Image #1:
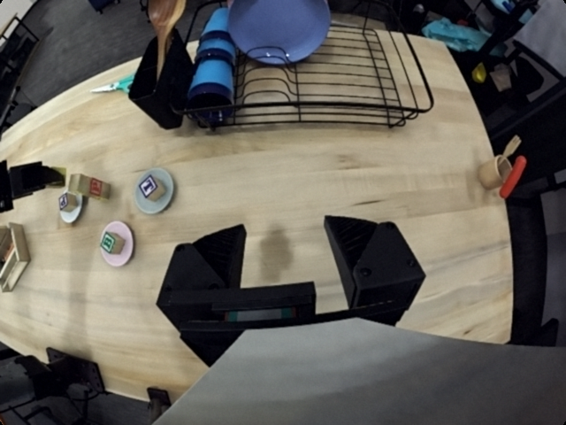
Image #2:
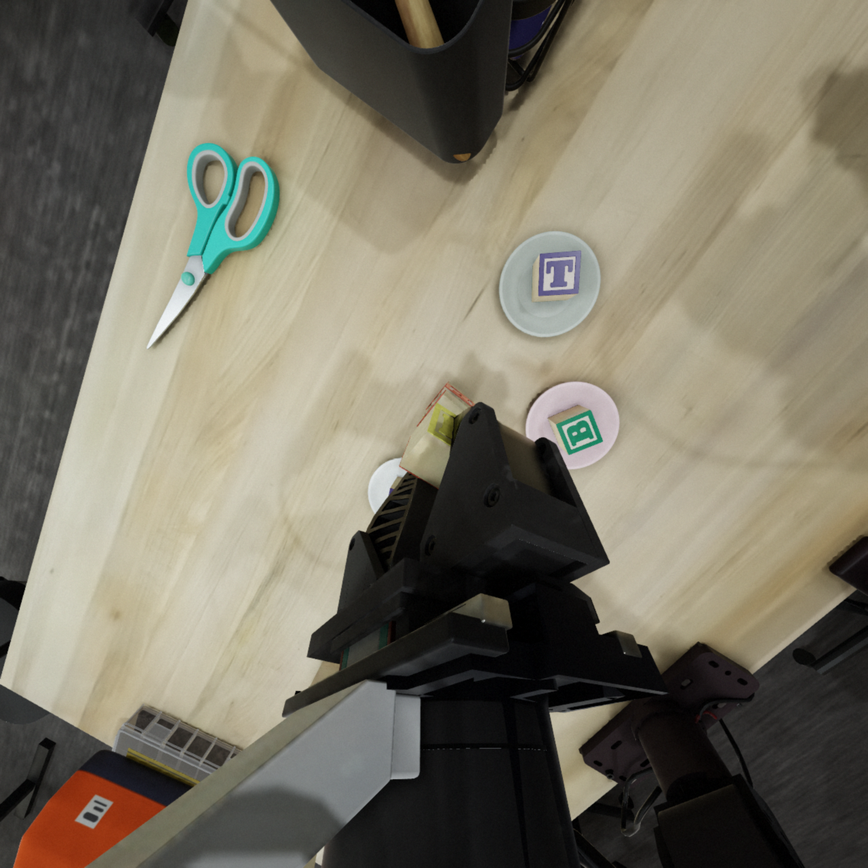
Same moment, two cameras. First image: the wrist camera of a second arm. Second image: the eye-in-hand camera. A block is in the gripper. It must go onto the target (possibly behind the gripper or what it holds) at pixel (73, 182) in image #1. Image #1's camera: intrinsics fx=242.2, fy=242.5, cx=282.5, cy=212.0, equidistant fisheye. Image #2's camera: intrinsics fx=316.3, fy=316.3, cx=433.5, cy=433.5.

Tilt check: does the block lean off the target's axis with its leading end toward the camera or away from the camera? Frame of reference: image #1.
Toward
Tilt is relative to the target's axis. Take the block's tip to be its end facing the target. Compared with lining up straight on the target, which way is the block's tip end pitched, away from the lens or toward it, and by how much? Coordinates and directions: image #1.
Toward the lens, 16°
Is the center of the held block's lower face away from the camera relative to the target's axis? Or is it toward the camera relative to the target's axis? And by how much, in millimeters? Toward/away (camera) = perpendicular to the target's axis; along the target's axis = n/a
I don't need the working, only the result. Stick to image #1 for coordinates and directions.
Away, 0.2 mm
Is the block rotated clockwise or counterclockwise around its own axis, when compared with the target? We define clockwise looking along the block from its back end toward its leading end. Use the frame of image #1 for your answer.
Counterclockwise
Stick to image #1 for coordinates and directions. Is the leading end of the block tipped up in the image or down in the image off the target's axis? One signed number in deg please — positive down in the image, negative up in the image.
-14
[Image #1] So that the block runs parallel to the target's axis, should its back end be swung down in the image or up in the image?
Up
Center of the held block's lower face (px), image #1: (63, 178)
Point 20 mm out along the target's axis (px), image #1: (65, 179)
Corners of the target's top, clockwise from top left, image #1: (70, 174), (80, 173), (77, 191), (67, 191)
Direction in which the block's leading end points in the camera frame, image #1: [0.34, -0.02, 0.94]
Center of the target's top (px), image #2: (446, 424)
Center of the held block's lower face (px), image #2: (443, 432)
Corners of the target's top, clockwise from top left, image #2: (442, 393), (477, 421), (450, 454), (415, 426)
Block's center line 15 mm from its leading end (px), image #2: (439, 447)
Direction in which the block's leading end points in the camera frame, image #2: [0.16, -0.56, 0.81]
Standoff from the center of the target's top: 25.3 mm
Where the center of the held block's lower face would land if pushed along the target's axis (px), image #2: (446, 424)
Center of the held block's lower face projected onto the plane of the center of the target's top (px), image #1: (73, 182)
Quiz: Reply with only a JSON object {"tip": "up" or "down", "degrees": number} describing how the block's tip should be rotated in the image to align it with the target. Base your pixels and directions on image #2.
{"tip": "down", "degrees": 21}
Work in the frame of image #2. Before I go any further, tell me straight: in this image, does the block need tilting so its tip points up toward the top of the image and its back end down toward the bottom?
No
